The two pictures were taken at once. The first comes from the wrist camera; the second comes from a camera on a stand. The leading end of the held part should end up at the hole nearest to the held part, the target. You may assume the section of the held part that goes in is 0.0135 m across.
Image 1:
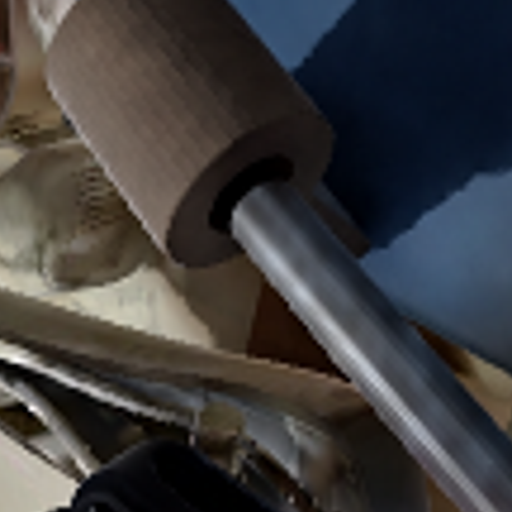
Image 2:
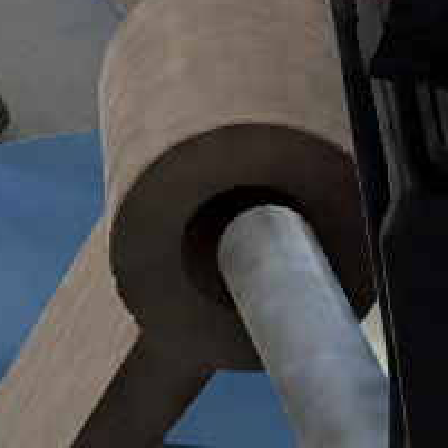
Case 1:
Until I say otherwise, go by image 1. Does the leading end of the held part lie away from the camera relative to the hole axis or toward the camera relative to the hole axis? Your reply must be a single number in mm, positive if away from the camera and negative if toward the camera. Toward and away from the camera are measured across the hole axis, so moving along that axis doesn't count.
-3

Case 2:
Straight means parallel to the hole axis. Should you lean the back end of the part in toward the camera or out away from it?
away
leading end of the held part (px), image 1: (259, 206)
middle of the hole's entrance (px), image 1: (251, 194)
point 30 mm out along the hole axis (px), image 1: (339, 305)
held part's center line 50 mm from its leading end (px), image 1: (412, 389)
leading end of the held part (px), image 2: (265, 249)
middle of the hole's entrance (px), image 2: (250, 248)
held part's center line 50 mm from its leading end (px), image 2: (331, 385)
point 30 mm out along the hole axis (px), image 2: (262, 349)
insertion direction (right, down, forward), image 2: [-0.02, -0.45, 0.89]
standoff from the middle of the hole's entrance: 5 mm
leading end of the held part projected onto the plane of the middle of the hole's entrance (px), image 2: (264, 234)
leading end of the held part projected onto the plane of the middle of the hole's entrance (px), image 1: (246, 189)

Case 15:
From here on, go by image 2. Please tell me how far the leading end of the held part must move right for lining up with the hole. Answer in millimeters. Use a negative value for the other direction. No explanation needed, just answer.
-2

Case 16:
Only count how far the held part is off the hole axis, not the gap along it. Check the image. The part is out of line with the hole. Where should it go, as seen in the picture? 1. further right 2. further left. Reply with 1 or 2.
2

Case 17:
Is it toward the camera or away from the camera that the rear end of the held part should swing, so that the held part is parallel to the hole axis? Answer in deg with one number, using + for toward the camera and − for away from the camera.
-5.0

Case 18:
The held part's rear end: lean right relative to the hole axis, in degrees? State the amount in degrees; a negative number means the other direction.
+7.1

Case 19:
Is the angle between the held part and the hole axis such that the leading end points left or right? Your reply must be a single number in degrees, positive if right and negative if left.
-7.1
